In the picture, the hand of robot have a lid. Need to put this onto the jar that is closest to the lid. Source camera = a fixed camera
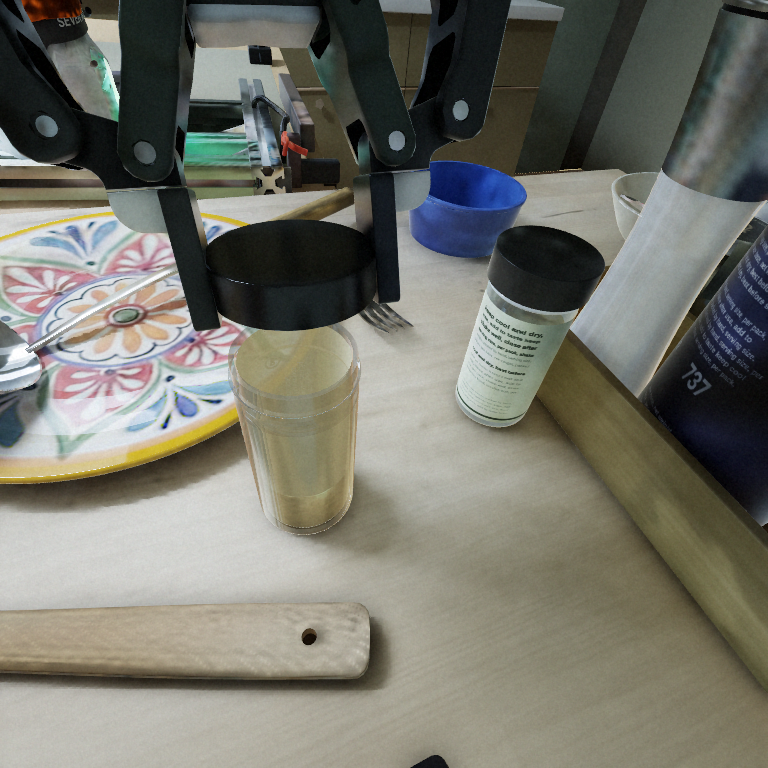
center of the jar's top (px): [294, 352]
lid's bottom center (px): [295, 288]
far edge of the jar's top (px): [291, 312]
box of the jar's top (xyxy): [227, 313, 358, 400]
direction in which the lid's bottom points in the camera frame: [-0.03, 0.77, 0.63]
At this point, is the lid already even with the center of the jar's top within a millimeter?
no
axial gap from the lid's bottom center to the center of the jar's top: 26 mm
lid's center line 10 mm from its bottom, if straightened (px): [293, 259]
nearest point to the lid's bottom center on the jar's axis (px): [289, 289]
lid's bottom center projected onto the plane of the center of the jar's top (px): [300, 350]
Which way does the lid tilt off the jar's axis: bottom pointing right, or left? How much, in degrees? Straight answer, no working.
2° right
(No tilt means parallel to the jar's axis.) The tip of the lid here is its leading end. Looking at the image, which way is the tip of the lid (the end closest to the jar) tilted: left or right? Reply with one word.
right
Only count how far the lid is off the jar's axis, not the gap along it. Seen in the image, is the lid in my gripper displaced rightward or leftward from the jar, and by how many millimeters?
Rightward, 2 mm
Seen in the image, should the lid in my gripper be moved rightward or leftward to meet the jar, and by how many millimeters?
Leftward, 2 mm
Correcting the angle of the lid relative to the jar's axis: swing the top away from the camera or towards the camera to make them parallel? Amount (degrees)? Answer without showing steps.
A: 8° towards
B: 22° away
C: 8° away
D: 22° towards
A
